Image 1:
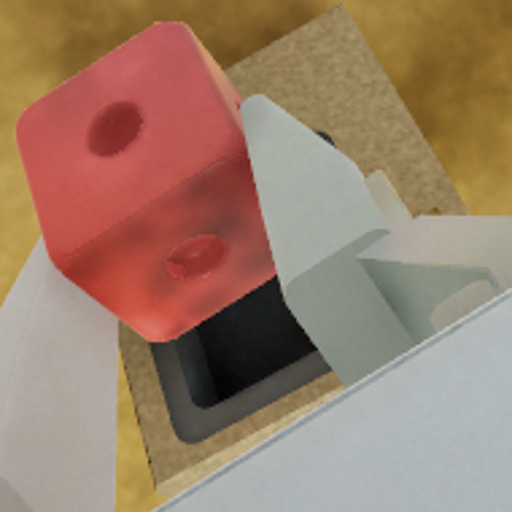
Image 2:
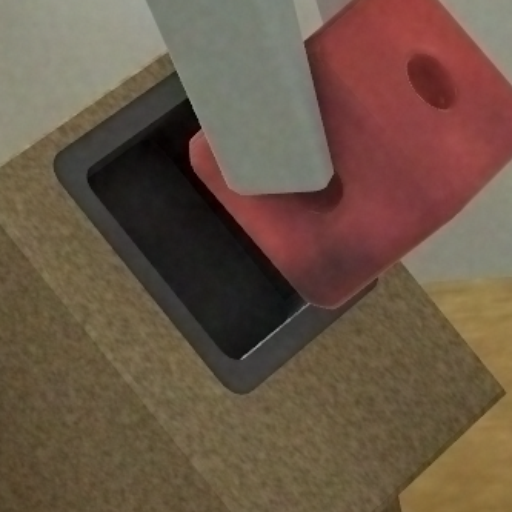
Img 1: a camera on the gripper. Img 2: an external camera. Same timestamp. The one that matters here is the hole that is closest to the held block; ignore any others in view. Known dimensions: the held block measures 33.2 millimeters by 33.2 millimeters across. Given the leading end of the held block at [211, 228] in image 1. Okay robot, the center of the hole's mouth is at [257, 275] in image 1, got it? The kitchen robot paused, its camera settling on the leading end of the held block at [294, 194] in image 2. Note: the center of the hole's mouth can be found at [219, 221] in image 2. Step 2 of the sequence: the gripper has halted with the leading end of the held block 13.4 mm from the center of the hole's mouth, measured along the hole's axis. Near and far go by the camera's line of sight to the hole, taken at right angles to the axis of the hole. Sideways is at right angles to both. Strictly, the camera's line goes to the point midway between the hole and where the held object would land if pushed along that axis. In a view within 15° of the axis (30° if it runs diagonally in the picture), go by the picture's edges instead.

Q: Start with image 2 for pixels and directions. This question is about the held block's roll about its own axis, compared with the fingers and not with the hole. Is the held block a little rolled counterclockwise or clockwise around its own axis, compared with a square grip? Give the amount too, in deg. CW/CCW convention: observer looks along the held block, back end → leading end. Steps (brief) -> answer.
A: Across its leading end, its midline runs from [224, 113] to [363, 275]
Square in the fingers, that would run from [224, 113] to [363, 275]
So it's rolled about 0°
So: 0°
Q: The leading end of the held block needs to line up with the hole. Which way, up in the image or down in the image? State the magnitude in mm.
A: Up, 4.0 mm
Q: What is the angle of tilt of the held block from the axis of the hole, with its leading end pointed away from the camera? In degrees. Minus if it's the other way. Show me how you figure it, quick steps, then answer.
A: Leading end at [294, 194]
30 mm back along its center line: [419, 91]
If it were straight, that would be at [417, 93]
The difference has a component of 3.0 px away from the camera
At about 4.13 px/mm, that's 3.0 / 4.13 = 0.7 mm
Its back end leans asin(0.7 / 30) = 1° that way, so its leading end points toward the camera
So: -1
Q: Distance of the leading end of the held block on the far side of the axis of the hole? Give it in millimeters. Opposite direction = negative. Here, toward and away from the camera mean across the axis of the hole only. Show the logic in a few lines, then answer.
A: Image 2: leading end at [294, 194], hole at [219, 221]
Image 1: leading end at [211, 228], hole at [257, 275]
Let g be the gap along the axis, d the offset away from image 2's camera, and s the offset downward in image 2
s ≈ 4.0 mm
In image 2 it looks 11.2 mm out along the axis: 0.76 g + 0.65 d = 11.2
In image 1 it looks -0.4 mm across the axis (right is positive): -0.96 d + 0.28 s = -0.4
Solving: g = 13.4 mm, d = 1.6 mm
So: 1.6
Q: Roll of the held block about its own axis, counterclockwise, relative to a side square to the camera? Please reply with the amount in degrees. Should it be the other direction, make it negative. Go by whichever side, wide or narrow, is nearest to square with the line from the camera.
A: 2
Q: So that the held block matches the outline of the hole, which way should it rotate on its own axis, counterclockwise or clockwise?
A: Clockwise
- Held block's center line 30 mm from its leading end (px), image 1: [123, 138]
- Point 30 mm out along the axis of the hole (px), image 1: [182, 193]
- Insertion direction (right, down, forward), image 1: [0.40, 0.58, 0.71]
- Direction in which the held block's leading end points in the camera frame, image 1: [0.42, 0.57, 0.70]
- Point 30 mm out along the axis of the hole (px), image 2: [338, 122]
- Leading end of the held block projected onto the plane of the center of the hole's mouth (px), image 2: [241, 237]
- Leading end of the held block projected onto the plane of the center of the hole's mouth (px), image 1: [242, 262]
